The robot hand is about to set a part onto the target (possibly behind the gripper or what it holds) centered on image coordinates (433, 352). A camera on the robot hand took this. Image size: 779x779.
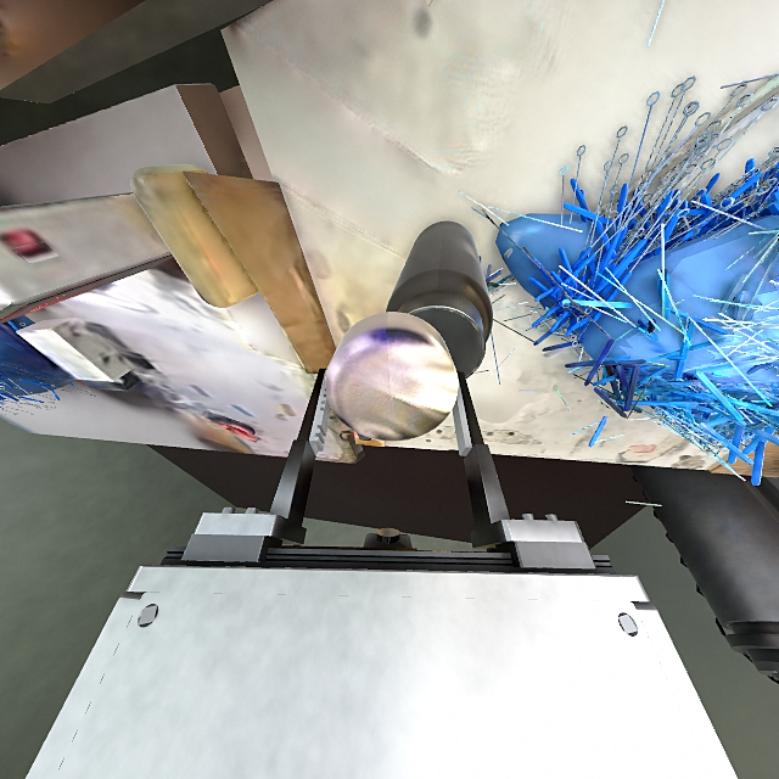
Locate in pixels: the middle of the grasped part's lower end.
(392, 369)
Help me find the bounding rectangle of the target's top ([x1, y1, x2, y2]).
[386, 306, 486, 388]
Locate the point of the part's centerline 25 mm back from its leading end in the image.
(391, 393)
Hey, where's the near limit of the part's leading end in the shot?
(398, 312)
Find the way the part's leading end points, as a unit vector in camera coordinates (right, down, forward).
[0.03, -0.57, 0.82]
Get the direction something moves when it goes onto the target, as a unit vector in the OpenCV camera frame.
[0.18, -0.68, 0.71]
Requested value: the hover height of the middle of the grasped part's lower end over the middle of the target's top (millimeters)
13.1 mm
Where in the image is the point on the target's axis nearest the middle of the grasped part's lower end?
(432, 365)
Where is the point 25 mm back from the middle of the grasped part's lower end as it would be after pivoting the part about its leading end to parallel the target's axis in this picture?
(383, 398)
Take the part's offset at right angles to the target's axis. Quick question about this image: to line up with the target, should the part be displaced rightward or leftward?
It should be displaced rightward.
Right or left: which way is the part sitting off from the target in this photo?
left
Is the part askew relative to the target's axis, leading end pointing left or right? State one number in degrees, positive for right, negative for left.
-8
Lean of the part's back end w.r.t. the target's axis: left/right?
right
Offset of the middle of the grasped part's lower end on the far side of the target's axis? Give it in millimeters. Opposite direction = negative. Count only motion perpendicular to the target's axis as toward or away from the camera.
8.0
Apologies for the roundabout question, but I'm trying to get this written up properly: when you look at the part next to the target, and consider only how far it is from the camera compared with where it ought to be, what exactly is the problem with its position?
It's too far from the camera
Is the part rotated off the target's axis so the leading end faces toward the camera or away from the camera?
away
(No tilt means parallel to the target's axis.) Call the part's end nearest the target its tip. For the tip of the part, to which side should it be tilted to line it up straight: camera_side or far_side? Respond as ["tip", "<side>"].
["tip", "camera_side"]
